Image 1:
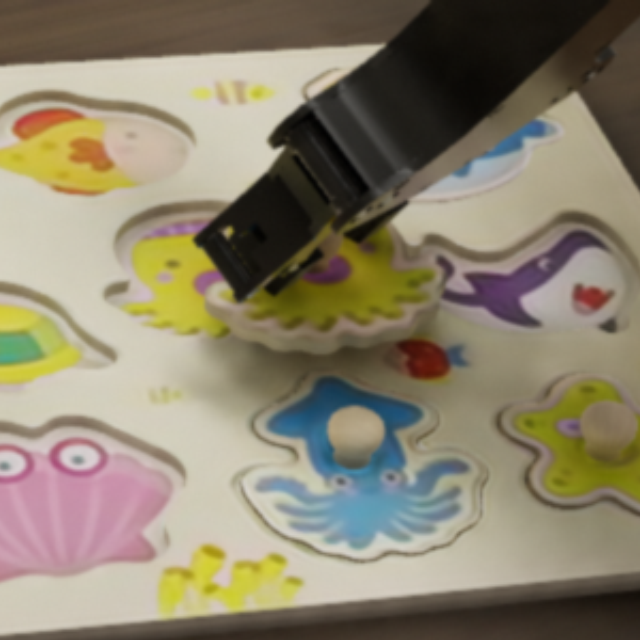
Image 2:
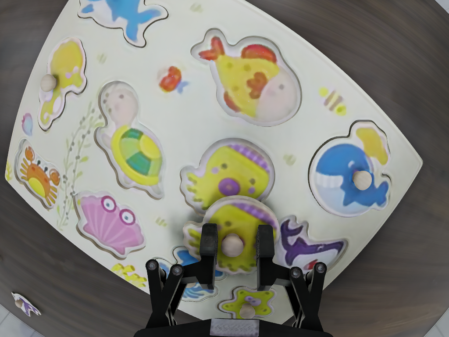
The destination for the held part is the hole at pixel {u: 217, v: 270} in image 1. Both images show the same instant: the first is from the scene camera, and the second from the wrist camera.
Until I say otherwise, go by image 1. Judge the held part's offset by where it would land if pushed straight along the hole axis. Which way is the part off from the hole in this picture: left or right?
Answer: right
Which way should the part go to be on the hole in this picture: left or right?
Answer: left
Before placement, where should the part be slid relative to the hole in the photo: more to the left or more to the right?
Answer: It should be slid more to the left.
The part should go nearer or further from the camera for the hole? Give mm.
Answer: Further, 17 mm.
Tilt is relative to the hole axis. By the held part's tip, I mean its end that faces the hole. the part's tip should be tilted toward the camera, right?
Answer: yes
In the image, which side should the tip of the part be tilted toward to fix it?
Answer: Right
